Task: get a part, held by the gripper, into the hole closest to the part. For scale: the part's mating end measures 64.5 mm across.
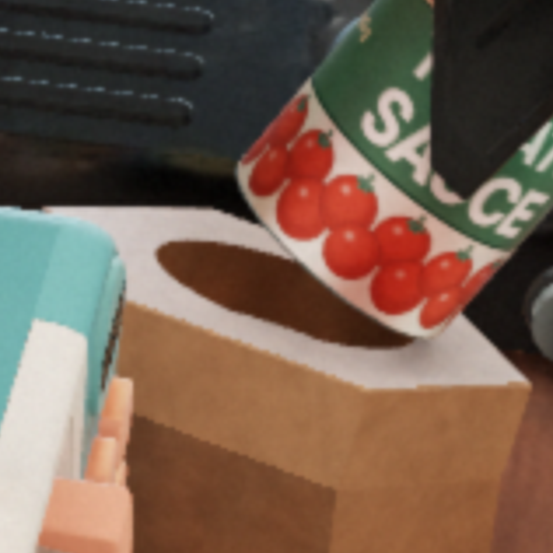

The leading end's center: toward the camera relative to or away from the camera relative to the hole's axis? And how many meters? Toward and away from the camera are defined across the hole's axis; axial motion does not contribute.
Unclear from this view: somewhere between 0.0120 m toward and 0.0020 m away. I'd look again from closer, or from another side.
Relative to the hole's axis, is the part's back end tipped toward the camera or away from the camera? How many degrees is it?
toward, 4°
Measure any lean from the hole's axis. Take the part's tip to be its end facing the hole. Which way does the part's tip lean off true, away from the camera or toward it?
Away
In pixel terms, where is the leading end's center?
[338, 249]
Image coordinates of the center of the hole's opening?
[285, 293]
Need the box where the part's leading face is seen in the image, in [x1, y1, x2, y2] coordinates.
[234, 160, 440, 340]
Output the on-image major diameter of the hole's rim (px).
273 px
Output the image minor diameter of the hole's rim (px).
70 px
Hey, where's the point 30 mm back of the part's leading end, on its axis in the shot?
[416, 159]
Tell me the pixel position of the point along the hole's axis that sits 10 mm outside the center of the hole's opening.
[298, 255]
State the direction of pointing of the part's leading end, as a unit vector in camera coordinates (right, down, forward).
[-0.61, 0.74, 0.27]
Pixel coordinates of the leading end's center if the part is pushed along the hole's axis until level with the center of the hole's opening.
[319, 307]
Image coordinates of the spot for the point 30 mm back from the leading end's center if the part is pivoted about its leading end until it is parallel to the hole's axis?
[376, 135]
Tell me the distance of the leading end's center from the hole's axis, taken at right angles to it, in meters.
0.0093 m
